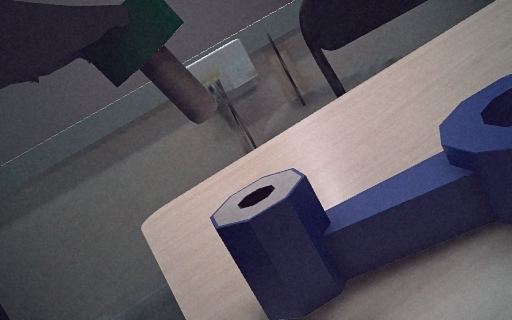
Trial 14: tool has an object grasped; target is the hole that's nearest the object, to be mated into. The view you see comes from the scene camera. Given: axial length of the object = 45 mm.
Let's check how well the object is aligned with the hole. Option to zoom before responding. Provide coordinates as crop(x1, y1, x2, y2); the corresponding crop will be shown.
crop(60, 40, 330, 310)
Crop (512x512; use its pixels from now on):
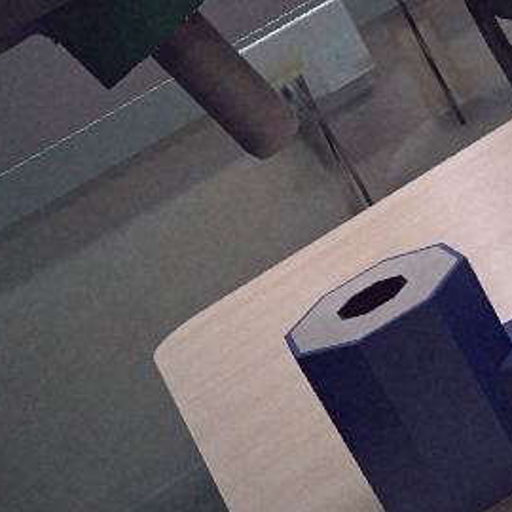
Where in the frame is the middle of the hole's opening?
[371, 297]
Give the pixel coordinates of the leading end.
[281, 142]
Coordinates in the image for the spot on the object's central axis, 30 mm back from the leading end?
[161, 19]
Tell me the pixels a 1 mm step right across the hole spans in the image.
5.4
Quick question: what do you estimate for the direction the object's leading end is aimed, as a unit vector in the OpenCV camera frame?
[0.66, 0.68, 0.31]
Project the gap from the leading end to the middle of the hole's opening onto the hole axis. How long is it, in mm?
33.1 mm
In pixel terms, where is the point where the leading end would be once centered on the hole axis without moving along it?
[285, 142]
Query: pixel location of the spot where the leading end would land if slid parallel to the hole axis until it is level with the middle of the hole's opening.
[366, 294]
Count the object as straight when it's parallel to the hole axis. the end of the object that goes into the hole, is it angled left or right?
right
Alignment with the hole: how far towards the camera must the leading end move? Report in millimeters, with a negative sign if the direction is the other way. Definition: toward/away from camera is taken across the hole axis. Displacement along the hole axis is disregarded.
3.4
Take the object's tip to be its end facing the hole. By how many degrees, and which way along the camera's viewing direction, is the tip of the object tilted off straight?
4.0° away from the camera
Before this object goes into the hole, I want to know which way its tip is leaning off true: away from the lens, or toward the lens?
Away from the lens
